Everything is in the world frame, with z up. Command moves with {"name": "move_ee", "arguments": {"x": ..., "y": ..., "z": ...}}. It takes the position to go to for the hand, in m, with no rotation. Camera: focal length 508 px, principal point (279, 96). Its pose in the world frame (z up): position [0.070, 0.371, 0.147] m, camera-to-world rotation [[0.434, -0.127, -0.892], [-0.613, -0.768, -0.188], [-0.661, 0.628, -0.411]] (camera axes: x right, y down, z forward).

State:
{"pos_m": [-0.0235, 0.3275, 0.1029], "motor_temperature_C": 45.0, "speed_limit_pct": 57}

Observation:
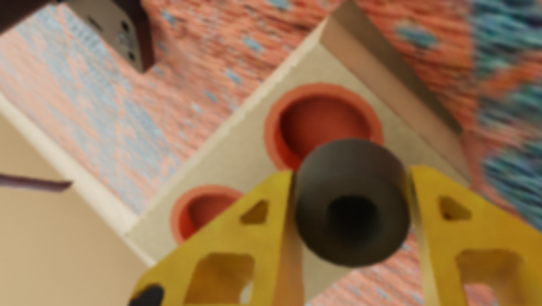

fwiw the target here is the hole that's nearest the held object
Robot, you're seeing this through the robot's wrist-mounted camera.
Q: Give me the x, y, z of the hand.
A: [-0.0235, 0.3275, 0.1029]
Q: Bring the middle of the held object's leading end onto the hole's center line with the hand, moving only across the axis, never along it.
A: {"name": "move_ee", "arguments": {"x": -0.0291, "y": 0.3327, "z": 0.1081}}
